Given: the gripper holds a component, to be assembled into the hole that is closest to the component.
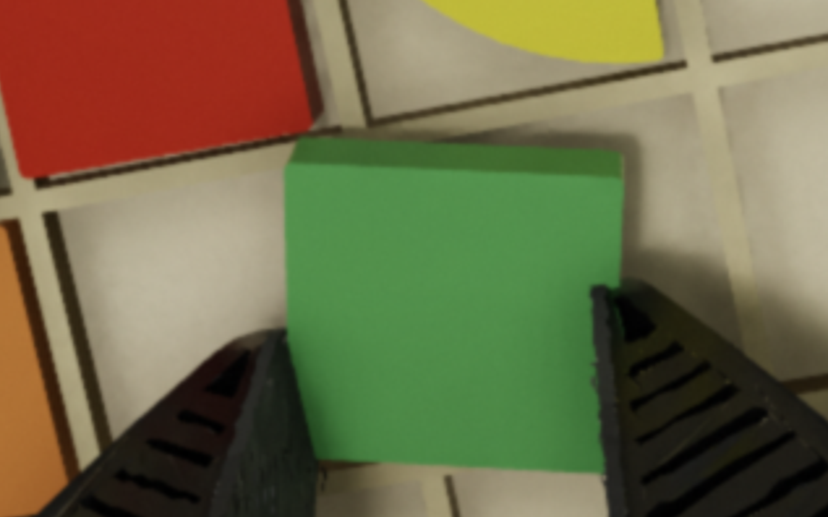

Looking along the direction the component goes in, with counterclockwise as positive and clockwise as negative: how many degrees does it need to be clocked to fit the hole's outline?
13.5°
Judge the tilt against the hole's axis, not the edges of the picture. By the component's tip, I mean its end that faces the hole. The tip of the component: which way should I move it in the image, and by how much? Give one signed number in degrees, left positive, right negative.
-3.4°
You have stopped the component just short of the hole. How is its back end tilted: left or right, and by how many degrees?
Right, 3.4°
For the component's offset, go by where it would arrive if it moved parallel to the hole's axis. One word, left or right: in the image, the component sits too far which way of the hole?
left
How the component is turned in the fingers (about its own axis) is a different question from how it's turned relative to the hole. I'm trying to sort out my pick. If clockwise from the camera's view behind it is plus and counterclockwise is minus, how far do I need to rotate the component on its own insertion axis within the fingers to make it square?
-12.0°
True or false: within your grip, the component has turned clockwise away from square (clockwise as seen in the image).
True
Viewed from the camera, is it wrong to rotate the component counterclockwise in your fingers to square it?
No
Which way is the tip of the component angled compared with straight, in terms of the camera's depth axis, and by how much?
Toward the camera, 8.1°
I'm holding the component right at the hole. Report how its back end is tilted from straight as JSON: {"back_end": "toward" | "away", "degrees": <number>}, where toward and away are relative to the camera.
{"back_end": "away", "degrees": 8.1}
